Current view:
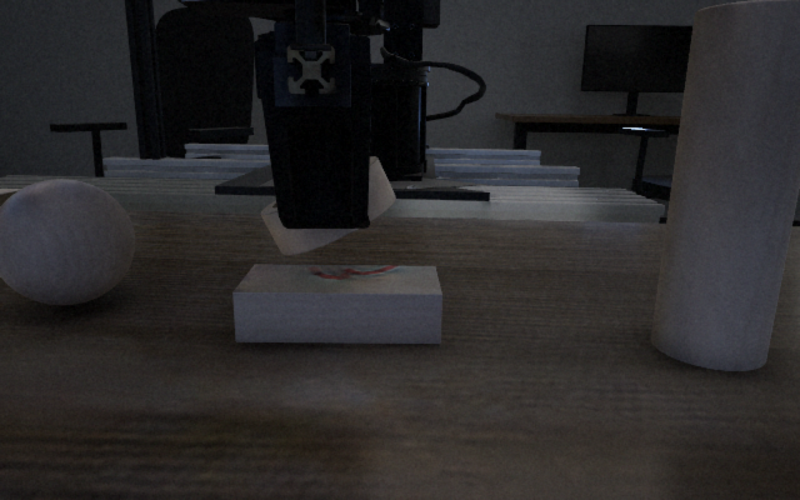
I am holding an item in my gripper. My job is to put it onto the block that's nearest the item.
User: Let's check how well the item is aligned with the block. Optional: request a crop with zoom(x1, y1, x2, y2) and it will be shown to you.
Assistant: zoom(210, 40, 550, 380)
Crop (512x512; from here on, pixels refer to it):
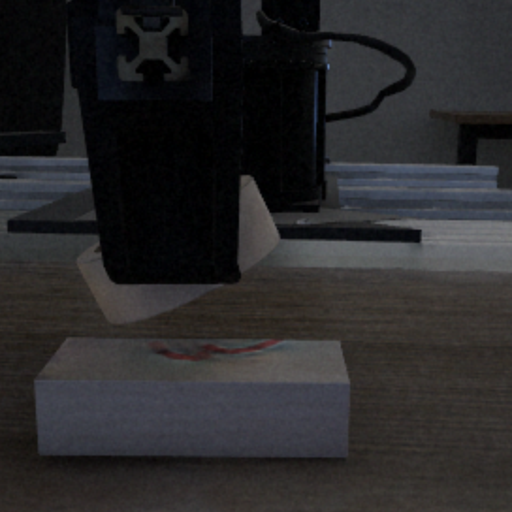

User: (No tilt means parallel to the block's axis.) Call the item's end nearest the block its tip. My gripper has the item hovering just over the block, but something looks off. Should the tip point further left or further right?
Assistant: Further left.

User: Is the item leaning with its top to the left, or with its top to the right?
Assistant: Top to the left

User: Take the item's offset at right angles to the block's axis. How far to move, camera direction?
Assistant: 15.7 mm toward the camera.

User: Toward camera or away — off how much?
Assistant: 15.7 mm away from the camera.

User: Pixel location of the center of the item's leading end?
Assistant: (194, 278)

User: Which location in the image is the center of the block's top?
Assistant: (198, 358)

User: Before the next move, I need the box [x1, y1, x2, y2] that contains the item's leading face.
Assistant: [109, 235, 280, 326]

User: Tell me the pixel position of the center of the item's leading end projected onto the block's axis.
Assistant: (197, 295)

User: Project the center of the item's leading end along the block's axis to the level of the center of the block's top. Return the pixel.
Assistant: (195, 336)
